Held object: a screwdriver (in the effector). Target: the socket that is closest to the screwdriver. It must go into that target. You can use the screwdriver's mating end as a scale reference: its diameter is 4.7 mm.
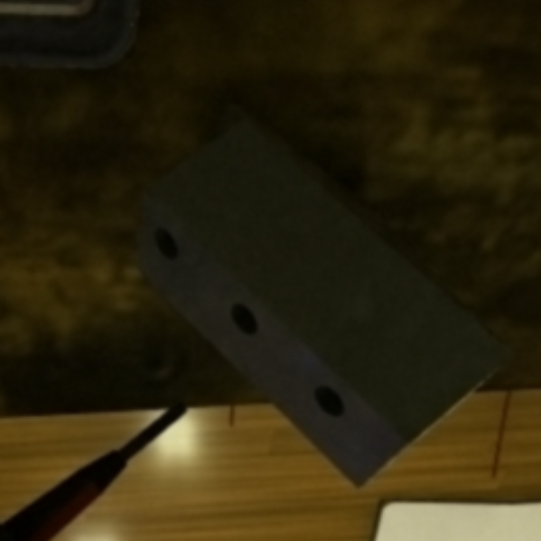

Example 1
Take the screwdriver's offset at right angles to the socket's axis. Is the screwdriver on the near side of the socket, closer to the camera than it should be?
No

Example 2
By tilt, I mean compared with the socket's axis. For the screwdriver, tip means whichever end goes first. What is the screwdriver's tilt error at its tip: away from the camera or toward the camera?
The tip is off by 7° toward the camera.

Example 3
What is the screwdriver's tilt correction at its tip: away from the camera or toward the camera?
The tip needs 7° away from the camera.

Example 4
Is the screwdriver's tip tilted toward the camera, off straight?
Yes.

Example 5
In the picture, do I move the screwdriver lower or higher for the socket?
Move it higher in the picture.

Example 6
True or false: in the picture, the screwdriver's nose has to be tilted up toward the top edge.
False

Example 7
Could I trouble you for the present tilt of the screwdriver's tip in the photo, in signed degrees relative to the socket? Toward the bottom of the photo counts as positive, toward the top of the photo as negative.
-2°
